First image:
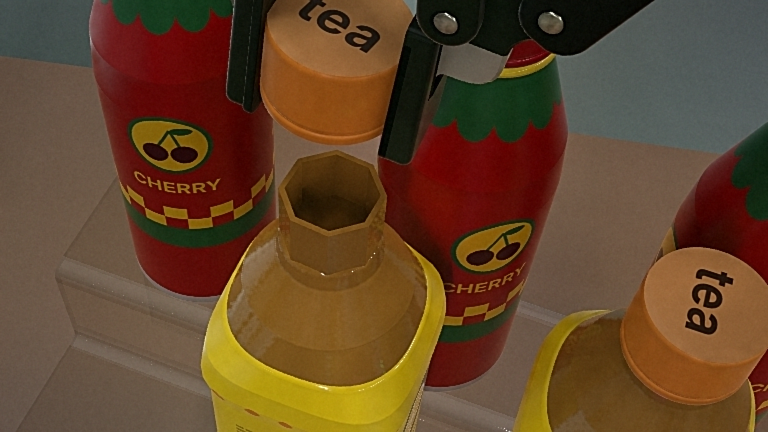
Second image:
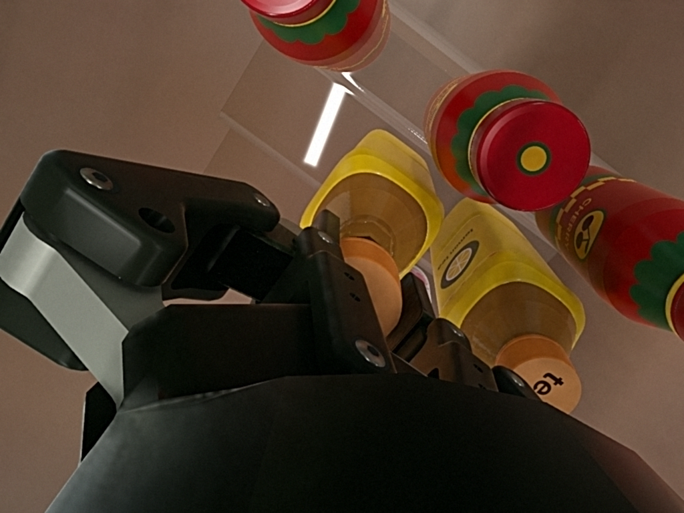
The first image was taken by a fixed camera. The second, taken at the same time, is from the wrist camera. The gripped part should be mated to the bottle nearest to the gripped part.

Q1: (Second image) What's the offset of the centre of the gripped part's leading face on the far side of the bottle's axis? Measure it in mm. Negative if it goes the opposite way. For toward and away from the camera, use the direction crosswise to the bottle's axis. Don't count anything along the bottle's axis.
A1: -4
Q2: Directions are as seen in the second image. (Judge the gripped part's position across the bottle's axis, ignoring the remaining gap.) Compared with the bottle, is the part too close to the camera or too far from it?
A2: Too close
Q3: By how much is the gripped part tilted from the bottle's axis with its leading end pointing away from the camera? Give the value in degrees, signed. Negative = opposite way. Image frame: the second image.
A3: 1
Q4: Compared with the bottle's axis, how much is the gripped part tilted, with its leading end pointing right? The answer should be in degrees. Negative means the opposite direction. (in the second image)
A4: -4
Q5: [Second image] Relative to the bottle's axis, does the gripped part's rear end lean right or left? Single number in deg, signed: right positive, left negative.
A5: 4
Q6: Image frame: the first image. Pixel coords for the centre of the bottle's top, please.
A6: [332, 191]
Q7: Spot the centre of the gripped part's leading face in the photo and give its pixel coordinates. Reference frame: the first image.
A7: [332, 93]
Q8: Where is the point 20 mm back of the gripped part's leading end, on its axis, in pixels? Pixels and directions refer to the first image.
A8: [341, 24]
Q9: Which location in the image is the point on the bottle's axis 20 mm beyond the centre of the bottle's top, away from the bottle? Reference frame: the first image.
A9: [334, 137]
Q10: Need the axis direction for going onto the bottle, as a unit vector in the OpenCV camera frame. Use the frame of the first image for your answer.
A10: [-0.06, 0.58, 0.81]
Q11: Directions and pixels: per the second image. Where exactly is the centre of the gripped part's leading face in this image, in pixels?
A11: [352, 280]
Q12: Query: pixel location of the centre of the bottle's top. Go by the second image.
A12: [360, 262]
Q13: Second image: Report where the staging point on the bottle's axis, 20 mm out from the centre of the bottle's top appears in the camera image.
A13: [355, 280]
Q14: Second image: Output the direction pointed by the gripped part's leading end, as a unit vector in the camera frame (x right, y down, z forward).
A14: [0.04, -0.31, 0.95]
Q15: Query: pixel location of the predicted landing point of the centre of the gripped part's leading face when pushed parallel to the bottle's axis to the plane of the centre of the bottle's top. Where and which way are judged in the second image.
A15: [360, 253]
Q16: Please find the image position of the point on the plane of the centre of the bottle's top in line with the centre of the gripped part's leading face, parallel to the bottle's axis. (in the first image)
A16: [329, 179]
